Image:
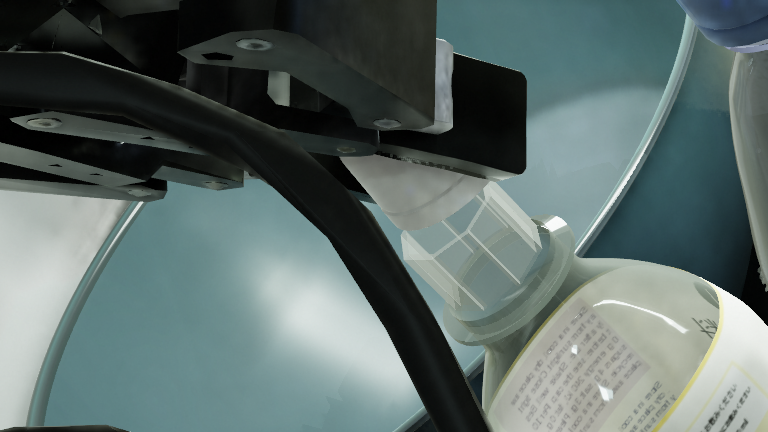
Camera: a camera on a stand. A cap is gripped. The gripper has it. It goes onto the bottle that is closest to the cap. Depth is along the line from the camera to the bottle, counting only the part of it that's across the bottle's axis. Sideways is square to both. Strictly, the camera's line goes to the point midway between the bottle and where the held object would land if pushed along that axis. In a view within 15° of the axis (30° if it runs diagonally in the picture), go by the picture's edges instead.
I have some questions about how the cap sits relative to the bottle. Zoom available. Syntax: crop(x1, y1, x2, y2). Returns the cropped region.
crop(350, 60, 570, 280)
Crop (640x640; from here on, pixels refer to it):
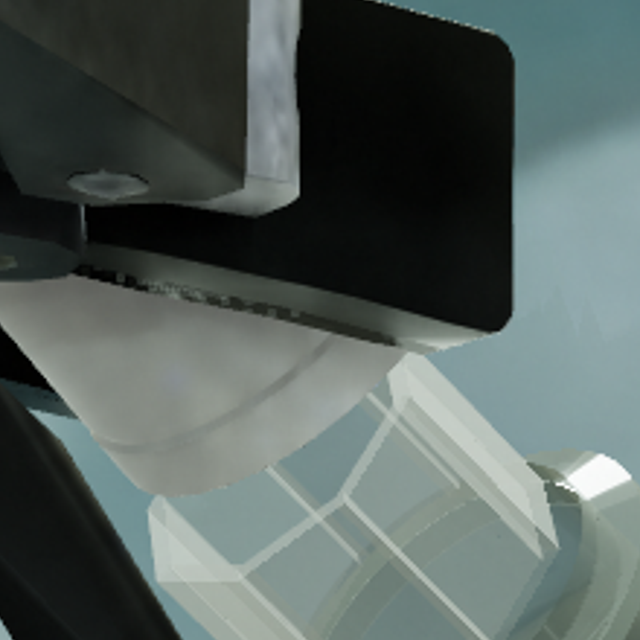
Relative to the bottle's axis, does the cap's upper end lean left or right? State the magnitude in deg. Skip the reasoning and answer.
3° right
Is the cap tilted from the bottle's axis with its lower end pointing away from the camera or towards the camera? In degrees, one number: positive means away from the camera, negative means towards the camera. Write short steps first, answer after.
If it were straight, the cap would be seen about 64° from end-on
It's seen about 66° from end-on
Its upper end leans 66 - 64 = 2° away from the camera, so its lower end points towards the camera
Answer: -2
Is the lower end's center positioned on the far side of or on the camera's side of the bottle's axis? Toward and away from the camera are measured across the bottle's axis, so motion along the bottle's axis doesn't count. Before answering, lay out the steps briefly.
Lower end at (292, 347), bottle at (275, 453)
Gap along the axis ≈ 1.9 mm
Pushed straight on, it lands at (308, 364)
Its miss has a component of 41.2 px away from the camera
Scale that way ≈ 6.53 px/mm
Offset = 41.2 / 6.53 = 6.3 mm
Answer: Far side
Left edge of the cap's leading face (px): (134, 485)
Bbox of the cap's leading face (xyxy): [125, 199, 463, 499]
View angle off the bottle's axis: 63°
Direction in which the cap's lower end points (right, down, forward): [0.61, 0.69, 0.39]
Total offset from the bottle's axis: 8.7 mm
